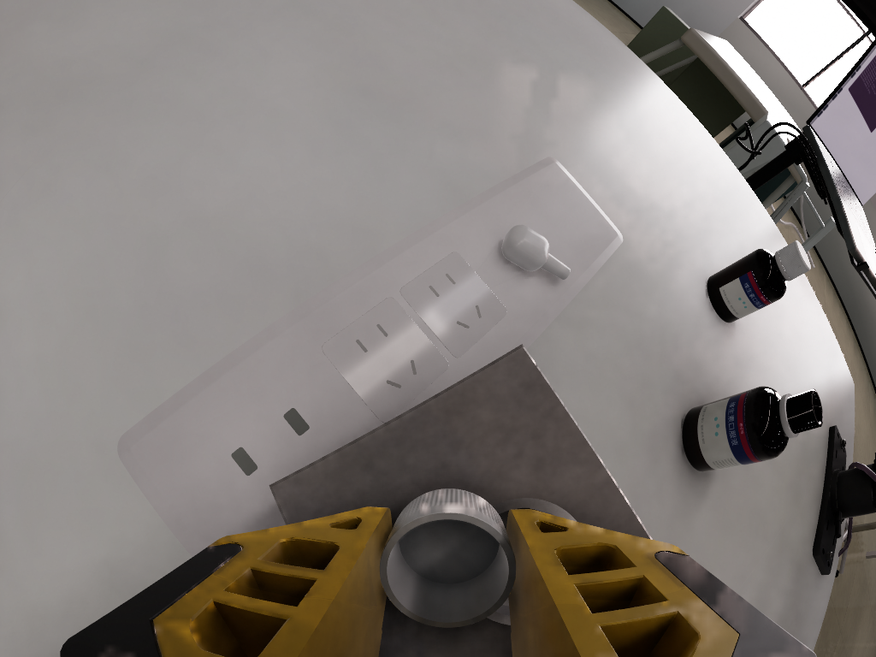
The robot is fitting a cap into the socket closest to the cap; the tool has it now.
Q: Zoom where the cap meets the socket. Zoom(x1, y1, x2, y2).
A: zoom(330, 217, 770, 657)
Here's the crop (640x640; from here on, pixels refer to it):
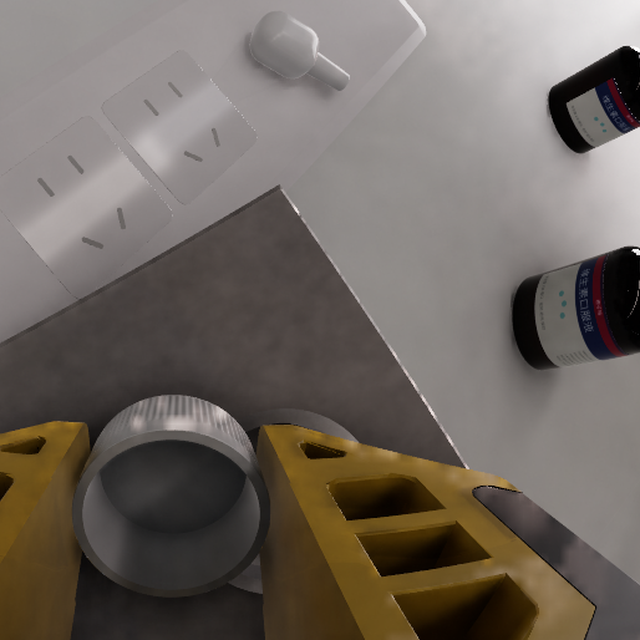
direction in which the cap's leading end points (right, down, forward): [0.04, 0.12, 0.99]
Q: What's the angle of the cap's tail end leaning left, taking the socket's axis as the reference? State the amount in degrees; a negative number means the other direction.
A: -3
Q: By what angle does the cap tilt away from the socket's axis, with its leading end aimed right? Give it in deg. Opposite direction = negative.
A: -3
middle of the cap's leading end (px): [173, 468]
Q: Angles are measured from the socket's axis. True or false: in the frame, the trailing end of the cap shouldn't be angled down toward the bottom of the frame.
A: True
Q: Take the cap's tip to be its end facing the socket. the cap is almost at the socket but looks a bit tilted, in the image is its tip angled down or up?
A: its tip is angled up.
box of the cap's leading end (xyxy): [92, 392, 254, 536]
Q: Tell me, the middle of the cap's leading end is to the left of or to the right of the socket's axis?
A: left
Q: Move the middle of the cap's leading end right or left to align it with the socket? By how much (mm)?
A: right, 18.5 mm
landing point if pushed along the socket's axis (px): [176, 465]
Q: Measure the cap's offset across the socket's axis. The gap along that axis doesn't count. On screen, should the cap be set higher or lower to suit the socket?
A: lower
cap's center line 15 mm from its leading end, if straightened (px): [165, 475]
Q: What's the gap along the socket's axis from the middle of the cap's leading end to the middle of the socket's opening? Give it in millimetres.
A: Can't tell exactly from nearly end-on: probably 3 to 15 mm. A look from the side would settle it.
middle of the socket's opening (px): [281, 503]
